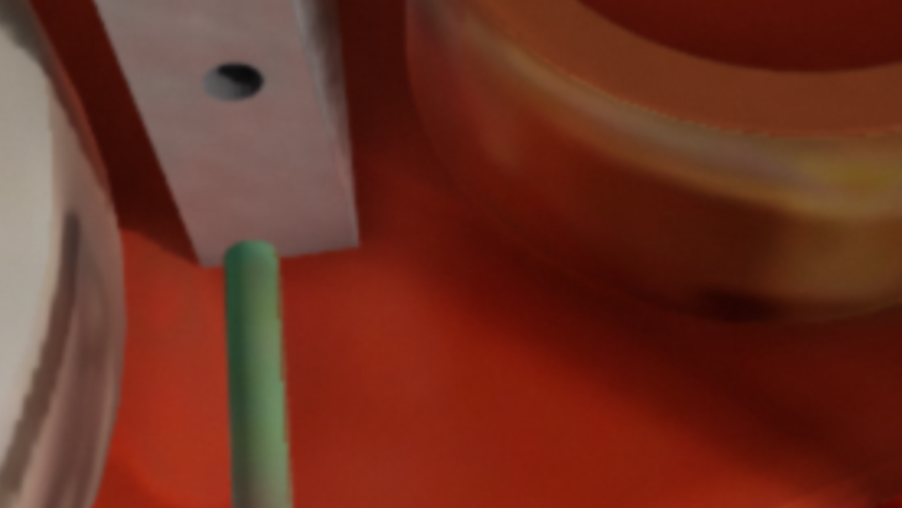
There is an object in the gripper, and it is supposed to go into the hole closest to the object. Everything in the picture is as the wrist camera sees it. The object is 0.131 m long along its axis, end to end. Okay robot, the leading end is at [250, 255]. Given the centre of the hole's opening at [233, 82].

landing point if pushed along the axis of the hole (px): [241, 83]
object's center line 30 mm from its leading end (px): [261, 473]

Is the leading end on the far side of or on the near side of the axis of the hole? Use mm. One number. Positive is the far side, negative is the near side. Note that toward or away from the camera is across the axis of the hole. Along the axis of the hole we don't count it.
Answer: 0.4

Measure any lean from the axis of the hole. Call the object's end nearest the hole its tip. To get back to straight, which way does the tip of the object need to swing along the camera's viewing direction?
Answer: Toward the camera

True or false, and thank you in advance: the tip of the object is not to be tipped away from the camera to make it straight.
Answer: True
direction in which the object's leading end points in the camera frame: [-0.01, -0.82, 0.57]
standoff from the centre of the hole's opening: 25.4 mm
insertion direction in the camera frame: [-0.02, -0.86, 0.51]
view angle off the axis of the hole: 54 degrees
